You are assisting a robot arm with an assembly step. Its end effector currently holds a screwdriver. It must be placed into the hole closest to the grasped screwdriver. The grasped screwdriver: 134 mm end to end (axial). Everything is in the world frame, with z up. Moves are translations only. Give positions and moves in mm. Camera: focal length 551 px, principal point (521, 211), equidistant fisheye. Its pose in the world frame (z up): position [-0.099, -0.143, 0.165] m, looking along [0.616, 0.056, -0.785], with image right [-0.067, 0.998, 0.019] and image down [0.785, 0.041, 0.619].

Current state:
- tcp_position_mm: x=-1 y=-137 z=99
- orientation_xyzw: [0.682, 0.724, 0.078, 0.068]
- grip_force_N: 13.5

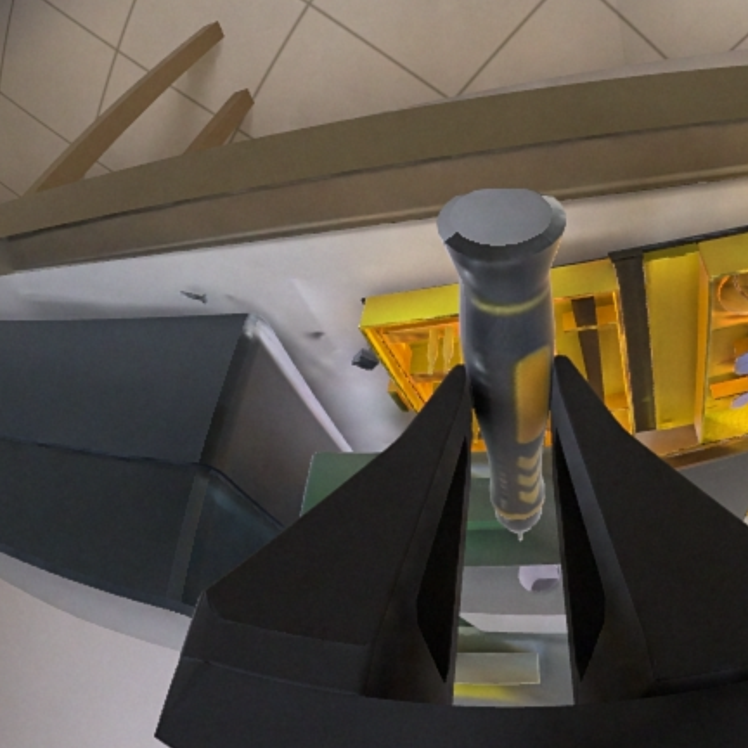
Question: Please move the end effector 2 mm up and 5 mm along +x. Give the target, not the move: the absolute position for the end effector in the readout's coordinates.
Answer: x=4 y=-137 z=101

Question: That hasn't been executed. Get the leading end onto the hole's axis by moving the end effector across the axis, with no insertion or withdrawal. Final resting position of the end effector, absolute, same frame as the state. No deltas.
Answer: x=-1 y=-137 z=99

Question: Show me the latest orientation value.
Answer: [0.682, 0.724, 0.078, 0.068]
